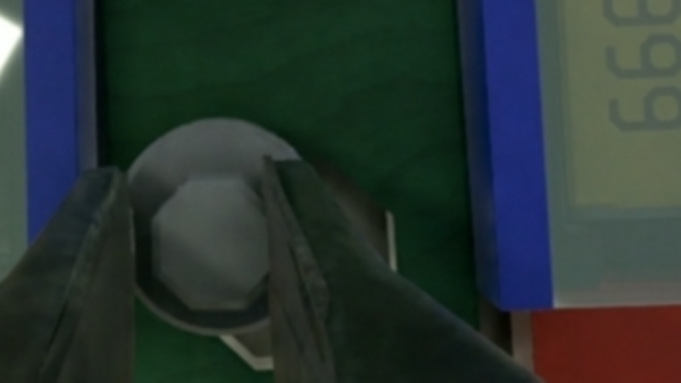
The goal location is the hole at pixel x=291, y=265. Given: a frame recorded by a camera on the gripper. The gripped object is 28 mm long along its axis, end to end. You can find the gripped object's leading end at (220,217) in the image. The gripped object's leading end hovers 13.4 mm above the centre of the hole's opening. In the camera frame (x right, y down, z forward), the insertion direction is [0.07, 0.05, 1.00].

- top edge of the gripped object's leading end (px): (220,117)
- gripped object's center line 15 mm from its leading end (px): (218,231)
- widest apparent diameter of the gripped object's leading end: 201 px
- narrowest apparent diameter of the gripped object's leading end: 197 px
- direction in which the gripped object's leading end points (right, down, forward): [0.07, 0.05, 1.00]
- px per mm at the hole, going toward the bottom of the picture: 7.2
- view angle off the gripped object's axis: 6°
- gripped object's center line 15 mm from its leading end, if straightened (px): (218,230)
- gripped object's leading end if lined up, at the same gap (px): (295,280)
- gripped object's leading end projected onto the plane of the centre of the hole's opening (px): (222,206)
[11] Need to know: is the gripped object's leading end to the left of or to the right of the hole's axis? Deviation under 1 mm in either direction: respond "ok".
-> left
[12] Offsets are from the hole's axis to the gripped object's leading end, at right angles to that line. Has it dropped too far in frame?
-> No
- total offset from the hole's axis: 13 mm
